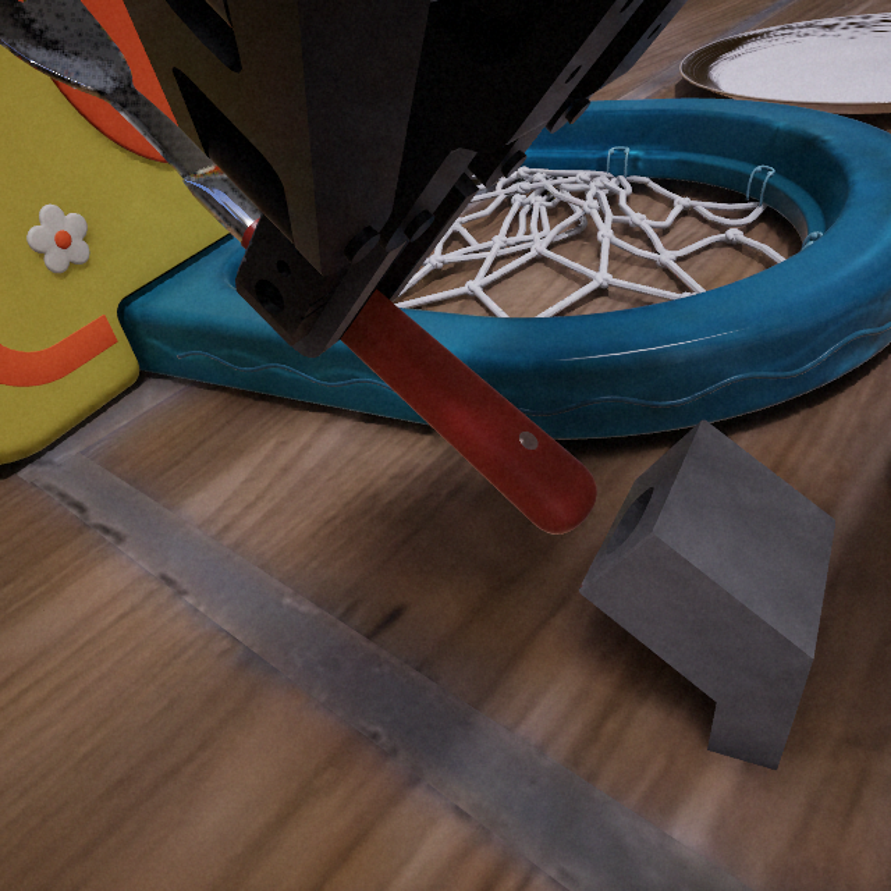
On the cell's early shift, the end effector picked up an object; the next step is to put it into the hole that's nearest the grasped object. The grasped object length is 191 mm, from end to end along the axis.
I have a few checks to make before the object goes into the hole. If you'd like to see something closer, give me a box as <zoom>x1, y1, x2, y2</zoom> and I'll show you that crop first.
<zoom>230, 220, 700, 690</zoom>
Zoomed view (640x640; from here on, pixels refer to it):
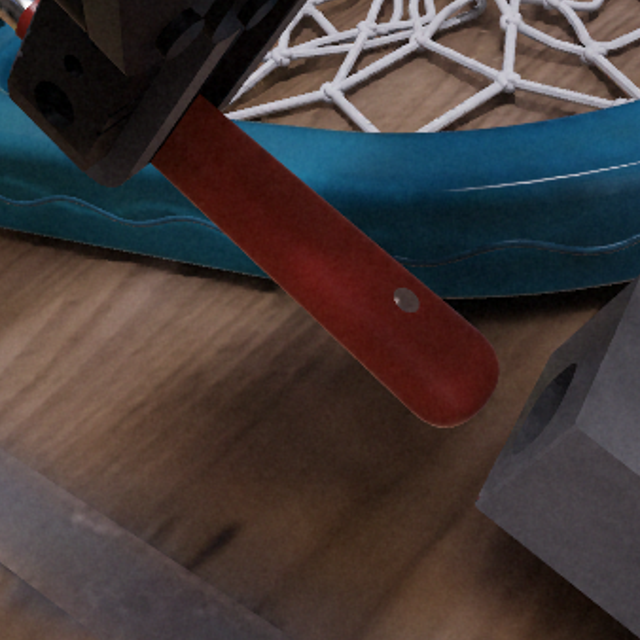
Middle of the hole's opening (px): (544, 408)
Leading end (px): (483, 404)
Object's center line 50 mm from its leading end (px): (230, 173)
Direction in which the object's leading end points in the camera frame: [0.74, 0.68, -0.02]
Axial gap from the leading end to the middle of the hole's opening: 6.9 mm
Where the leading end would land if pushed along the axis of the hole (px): (521, 434)
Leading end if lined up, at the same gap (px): (506, 378)
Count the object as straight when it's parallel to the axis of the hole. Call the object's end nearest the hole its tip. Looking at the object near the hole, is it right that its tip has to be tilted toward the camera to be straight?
Yes
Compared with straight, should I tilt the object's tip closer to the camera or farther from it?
Closer to the camera.
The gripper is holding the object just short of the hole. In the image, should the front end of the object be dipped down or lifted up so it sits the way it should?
up
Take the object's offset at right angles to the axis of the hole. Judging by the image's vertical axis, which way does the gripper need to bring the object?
Up
